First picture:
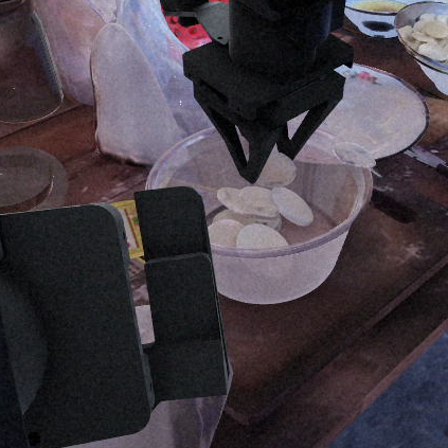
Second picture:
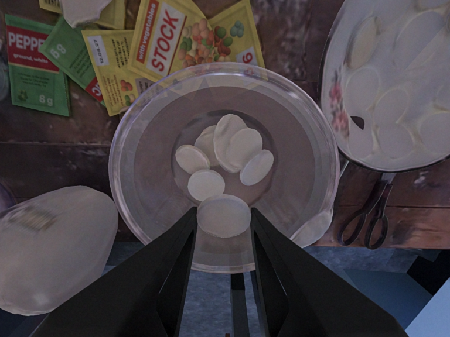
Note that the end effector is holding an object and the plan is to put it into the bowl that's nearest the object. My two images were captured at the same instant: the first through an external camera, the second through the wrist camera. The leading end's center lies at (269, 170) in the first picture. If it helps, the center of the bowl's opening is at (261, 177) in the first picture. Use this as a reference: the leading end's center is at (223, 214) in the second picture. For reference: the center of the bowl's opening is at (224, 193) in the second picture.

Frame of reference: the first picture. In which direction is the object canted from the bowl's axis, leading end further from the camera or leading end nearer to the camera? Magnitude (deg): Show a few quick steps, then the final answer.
If it were straight, the object would be seen about 55° from end-on
It's seen about 47° from end-on
Its back end leans 55 - 47 = 8° nearer to the camera, so its leading end points further from the camera
Answer: further, 8 deg

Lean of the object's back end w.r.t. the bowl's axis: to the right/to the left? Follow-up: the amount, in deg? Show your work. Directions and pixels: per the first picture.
Leading end at (269, 170)
10 mm back along its center line: (270, 161)
If it were straight, that would be at (268, 160)
The difference has a component of 1.9 px to the right
At about 1.31 px/mm, that's 1.9 / 1.31 = 1.5 mm
Its back end leans asin(1.5 / 10) = 9° that way, so its leading end points to the left
Answer: right, 9 deg

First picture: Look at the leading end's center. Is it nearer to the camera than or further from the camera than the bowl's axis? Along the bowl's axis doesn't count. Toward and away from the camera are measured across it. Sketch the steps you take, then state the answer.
The first picture: leading end at (269, 170), bowl at (261, 177)
The second picture: leading end at (223, 214), bowl at (224, 193)
Let g be the gap along the axis, d the offset away from the first picture's camera, and s the offset to the right in the first picture
s ≈ 6.5 mm
In the first picture it looks 5.3 mm out along the axis: 0.81 g + 0.59 d = 5.3
In the second picture it looks 15.1 mm out along the axis: 0.49 g - 0.64 d + 0.59 s = 15.1
Solving: g = 12.4 mm, d = -8.1 mm
Answer: nearer

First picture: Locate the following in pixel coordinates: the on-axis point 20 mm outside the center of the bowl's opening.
(259, 157)

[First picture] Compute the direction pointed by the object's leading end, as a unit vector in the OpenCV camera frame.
[-0.23, 0.62, 0.75]

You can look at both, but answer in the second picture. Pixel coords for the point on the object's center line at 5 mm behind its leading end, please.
(224, 220)

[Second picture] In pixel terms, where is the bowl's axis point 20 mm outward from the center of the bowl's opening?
(224, 208)

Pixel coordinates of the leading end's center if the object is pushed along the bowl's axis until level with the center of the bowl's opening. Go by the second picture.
(224, 205)

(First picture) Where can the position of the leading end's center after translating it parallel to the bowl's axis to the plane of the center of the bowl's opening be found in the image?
(270, 183)

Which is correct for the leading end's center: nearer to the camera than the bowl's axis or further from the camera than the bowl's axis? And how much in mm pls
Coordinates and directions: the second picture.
further, 10.4 mm
